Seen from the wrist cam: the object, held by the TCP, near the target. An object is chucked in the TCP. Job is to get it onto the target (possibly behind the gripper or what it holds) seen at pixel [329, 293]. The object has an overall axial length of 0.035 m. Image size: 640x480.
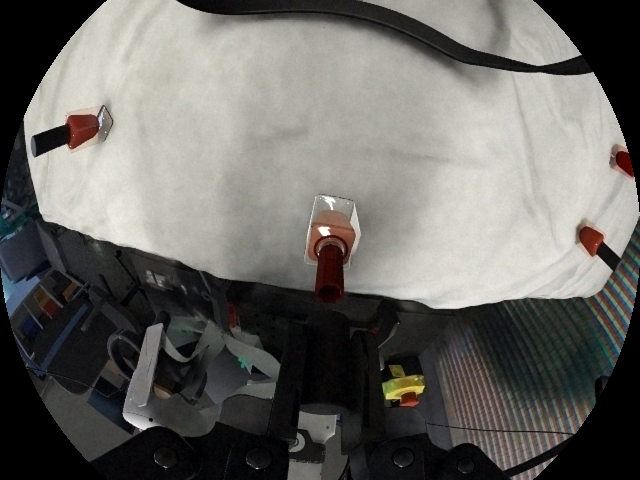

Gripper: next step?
Shift the object 0.0044 m towards the camera. Then guide it straight on.
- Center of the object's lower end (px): [328, 322]
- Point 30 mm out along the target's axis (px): [326, 358]
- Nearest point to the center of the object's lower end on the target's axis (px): [328, 316]
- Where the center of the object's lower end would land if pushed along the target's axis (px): [329, 300]
